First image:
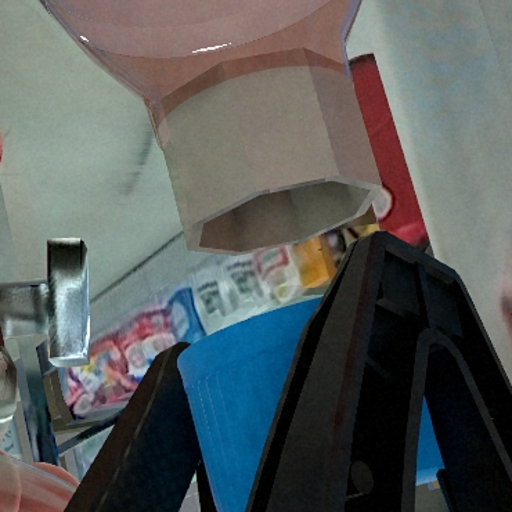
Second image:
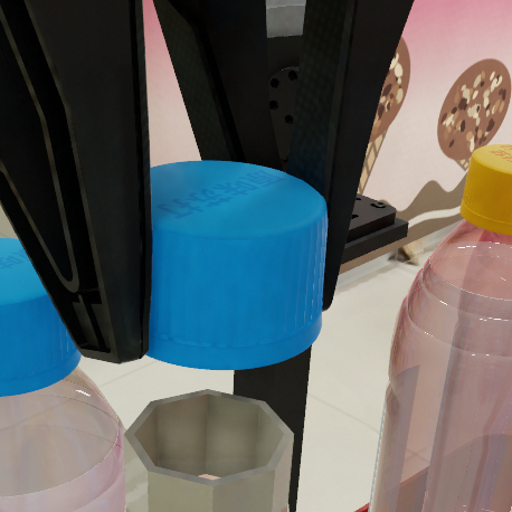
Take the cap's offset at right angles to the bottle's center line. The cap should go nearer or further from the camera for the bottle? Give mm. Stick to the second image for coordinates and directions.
Nearer, 7.7 mm.
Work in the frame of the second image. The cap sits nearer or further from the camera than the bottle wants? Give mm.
Further, 7.7 mm.
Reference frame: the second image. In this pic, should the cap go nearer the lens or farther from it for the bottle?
Nearer
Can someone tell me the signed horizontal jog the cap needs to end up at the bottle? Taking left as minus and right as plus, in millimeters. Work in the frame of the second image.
-0.6 mm
